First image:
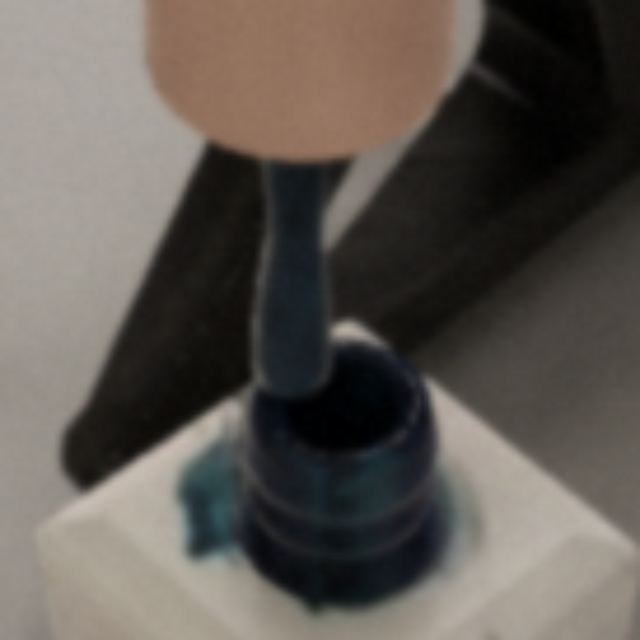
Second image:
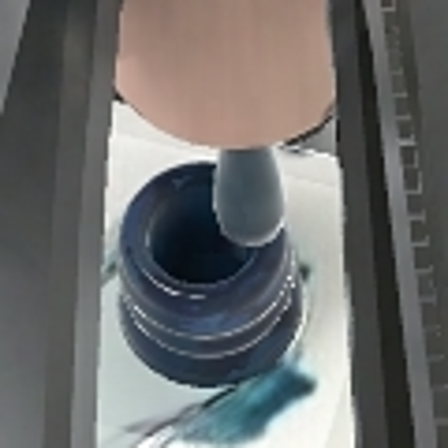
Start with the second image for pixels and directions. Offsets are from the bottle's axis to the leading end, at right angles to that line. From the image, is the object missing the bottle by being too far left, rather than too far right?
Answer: No
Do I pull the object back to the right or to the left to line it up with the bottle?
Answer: left
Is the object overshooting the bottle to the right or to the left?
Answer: right
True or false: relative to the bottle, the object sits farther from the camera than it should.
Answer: False
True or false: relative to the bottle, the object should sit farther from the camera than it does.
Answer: True
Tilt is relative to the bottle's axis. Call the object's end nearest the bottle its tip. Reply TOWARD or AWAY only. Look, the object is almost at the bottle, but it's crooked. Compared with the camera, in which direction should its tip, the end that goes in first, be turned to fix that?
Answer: AWAY
